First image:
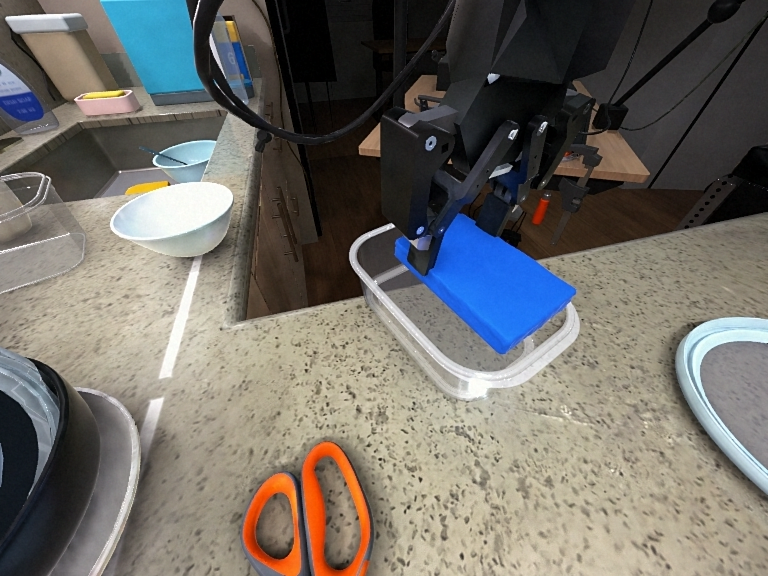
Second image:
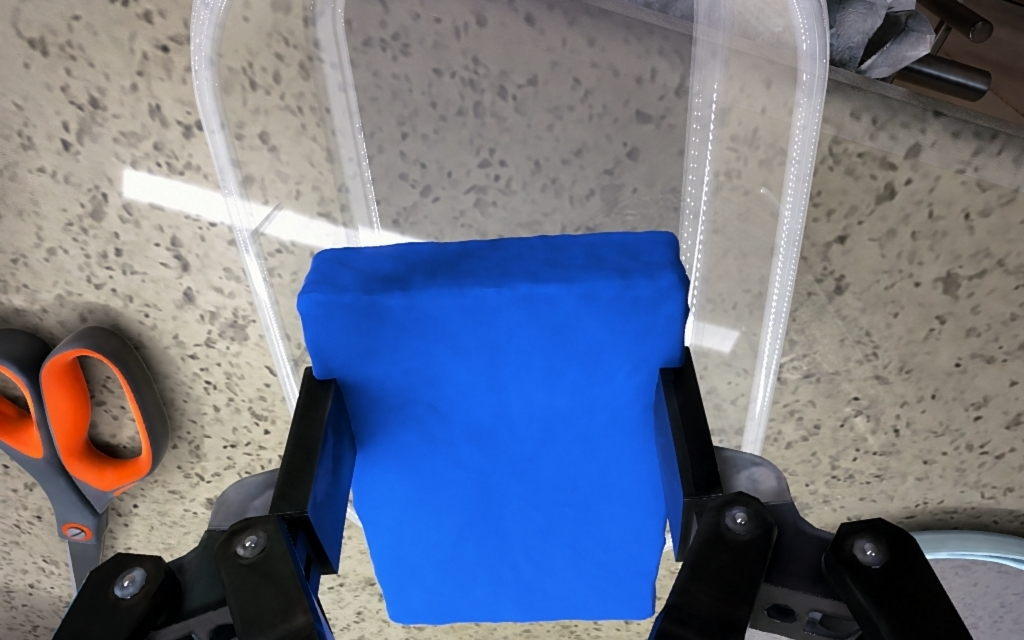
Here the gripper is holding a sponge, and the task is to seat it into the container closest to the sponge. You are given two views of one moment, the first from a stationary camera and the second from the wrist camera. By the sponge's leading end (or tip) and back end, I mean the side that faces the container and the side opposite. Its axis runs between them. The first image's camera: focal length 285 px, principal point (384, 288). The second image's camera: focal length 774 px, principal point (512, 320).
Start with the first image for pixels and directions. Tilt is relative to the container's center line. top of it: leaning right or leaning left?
right
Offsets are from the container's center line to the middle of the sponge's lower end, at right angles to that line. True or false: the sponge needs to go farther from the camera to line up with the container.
True
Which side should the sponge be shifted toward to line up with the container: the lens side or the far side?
the far side
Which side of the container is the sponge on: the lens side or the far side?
the lens side
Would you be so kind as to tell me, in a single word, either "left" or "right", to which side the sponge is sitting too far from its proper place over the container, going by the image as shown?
right
